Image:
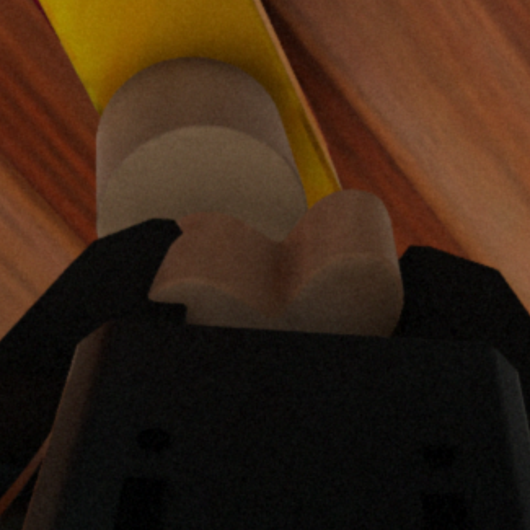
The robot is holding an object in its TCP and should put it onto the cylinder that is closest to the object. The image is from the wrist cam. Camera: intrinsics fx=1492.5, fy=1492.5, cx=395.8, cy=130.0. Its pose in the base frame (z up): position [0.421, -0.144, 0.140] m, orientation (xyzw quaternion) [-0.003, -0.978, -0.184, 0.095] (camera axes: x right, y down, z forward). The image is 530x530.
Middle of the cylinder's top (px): (204, 223)
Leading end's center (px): (292, 307)
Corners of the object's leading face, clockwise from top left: (161, 218), (384, 180), (419, 393), (204, 430)
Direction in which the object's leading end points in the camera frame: [-0.05, -0.21, 0.98]
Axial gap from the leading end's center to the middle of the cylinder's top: 31 mm
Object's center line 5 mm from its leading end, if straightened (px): (298, 328)
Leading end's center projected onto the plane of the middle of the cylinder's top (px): (264, 201)
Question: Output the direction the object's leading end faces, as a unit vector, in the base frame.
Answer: [-0.14, 0.16, -0.98]
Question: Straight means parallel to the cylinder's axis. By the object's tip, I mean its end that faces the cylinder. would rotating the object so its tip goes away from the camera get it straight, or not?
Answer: no
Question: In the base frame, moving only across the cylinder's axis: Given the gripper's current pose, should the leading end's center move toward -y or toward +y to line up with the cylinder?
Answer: +y
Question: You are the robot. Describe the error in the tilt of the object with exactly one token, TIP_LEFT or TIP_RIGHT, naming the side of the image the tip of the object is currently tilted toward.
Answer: TIP_RIGHT
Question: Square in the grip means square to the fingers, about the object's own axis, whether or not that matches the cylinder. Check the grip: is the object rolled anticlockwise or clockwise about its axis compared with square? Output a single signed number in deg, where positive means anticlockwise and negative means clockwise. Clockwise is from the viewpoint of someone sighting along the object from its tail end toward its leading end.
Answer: +14.1
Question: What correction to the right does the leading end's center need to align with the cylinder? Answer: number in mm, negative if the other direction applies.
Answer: -9
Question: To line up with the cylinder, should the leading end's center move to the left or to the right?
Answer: Left
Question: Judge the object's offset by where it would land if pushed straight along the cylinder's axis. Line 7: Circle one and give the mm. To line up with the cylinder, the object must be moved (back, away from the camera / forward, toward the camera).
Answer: Back, away from the camera, 1 mm
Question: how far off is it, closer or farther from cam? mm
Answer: closer, 1 mm
